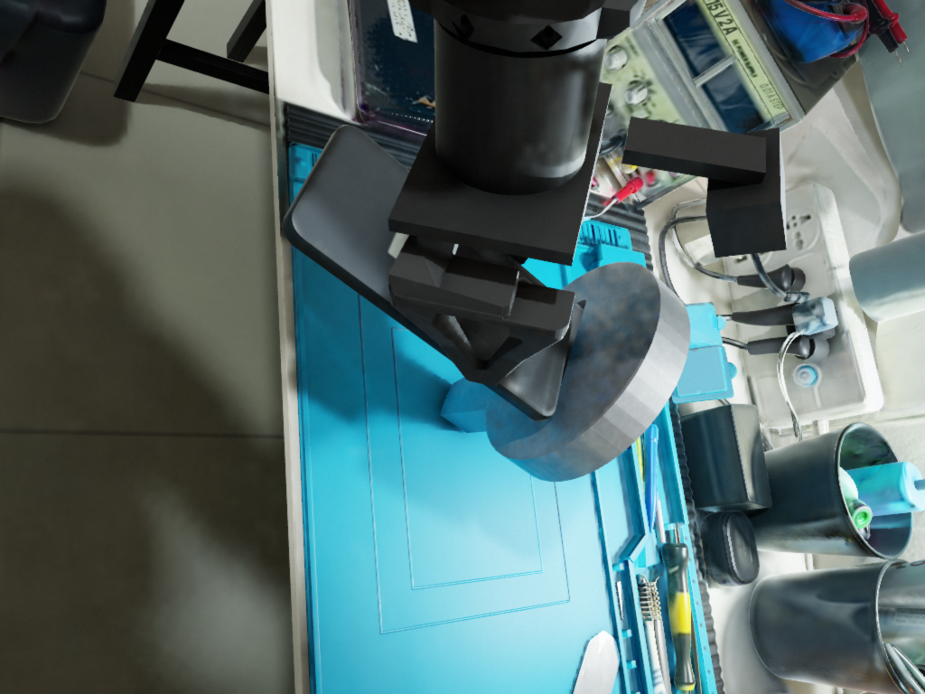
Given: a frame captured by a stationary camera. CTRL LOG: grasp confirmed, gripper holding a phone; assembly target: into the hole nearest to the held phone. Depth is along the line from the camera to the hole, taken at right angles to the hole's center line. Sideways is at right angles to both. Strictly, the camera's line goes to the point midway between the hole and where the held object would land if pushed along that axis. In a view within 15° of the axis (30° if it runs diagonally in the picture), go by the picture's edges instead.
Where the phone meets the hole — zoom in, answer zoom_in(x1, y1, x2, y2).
zoom_in(220, 50, 680, 510)
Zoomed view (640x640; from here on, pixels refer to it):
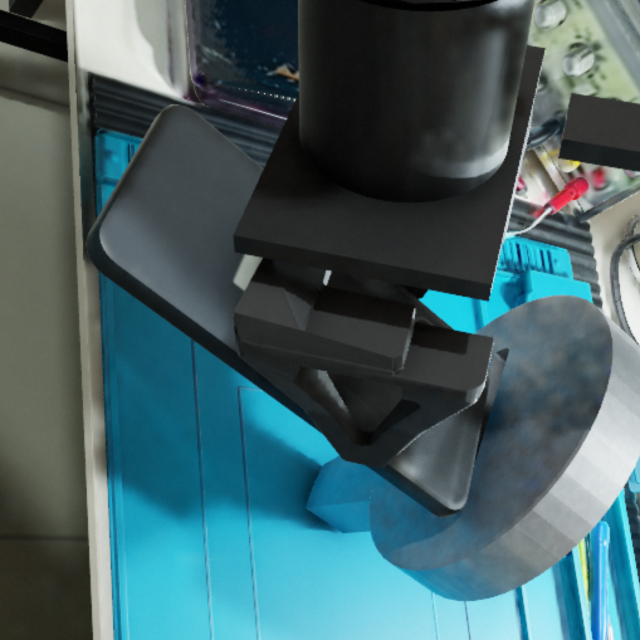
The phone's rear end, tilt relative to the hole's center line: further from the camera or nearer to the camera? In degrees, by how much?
Nearer, 1°
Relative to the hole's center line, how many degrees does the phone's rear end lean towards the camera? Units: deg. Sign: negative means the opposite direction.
1
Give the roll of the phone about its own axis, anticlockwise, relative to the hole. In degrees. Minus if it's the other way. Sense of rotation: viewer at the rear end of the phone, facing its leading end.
7
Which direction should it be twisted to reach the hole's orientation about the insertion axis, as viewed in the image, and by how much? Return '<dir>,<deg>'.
clockwise,7
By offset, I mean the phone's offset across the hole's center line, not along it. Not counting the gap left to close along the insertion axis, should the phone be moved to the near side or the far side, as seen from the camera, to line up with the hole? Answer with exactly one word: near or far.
far
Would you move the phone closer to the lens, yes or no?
No
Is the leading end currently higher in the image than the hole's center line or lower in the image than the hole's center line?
Lower
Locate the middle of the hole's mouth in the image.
x=478, y=425
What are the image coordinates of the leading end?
x=474, y=440
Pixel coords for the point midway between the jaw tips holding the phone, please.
x=384, y=372
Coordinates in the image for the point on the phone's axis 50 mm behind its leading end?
x=377, y=364
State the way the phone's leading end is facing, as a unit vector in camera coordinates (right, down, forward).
[0.73, 0.55, 0.41]
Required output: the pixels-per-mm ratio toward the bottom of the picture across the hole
2.6
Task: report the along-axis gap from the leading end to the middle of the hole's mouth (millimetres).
2.6 mm
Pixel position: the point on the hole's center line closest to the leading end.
x=474, y=422
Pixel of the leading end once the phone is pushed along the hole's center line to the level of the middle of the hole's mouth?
x=479, y=444
